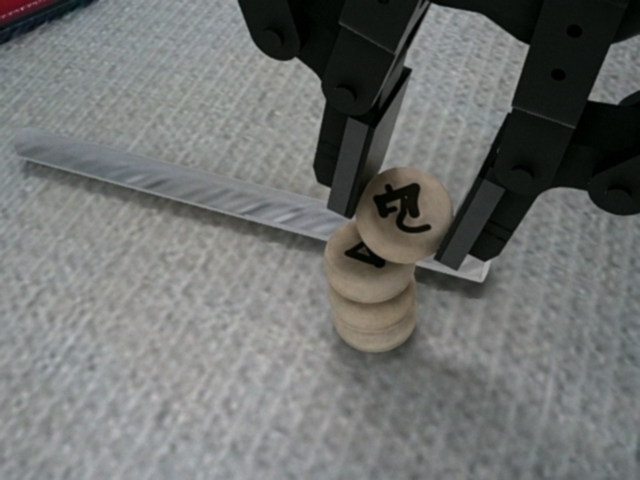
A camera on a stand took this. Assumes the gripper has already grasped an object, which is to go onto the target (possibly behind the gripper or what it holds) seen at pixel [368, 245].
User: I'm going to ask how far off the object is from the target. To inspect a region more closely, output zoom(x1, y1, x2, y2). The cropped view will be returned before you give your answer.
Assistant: zoom(270, 90, 530, 350)
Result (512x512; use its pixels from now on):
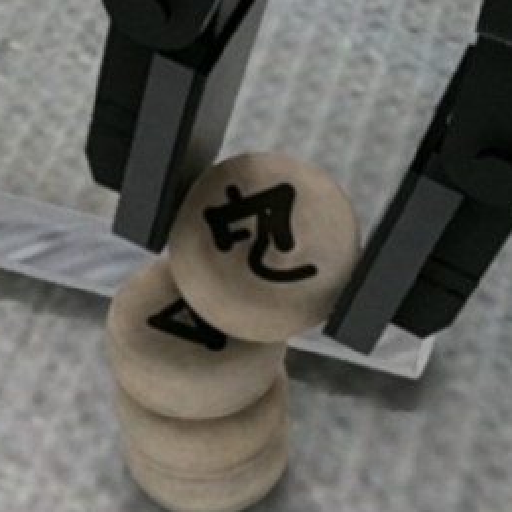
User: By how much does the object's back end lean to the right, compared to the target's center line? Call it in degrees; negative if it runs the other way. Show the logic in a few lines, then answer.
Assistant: Leading end at (257,264)
10 mm back along its center line: (270,231)
If it were straight, that would be at (256,209)
The difference has a component of 13.0 px to the right
At about 7.75 px/mm, that's 13.0 / 7.75 = 1.7 mm
Its back end leans asin(1.7 / 10) = 10° that way, so its leading end points to the left
Answer: +10
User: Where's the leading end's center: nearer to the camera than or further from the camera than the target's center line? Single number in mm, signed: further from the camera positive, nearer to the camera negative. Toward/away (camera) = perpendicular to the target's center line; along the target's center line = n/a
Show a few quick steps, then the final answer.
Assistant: Leading end at (257,264), target at (194,305)
Gap along the axis ≈ 5.5 mm
Pushed straight on, it lands at (258,293)
Its miss has a component of 9.6 px further from the camera
Scale that way ≈ 5.2 px/mm
Offset = 9.6 / 5.2 = 1.8 mm
Answer: +1.8
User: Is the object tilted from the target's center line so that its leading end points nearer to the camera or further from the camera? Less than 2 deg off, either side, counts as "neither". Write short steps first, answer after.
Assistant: Leading end at (257,264)
10 mm back along its center line: (270,231)
If it were straight, that would be at (256,209)
The difference has a component of 17.7 px nearer to the camera
At about 5.23 px/mm, that's 17.7 / 5.23 = 3.4 mm
Its back end leans asin(3.4 / 10) = 20° that way, so its leading end points further from the camera
Answer: further
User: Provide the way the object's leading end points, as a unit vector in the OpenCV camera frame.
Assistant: [-0.07, 0.42, 0.91]
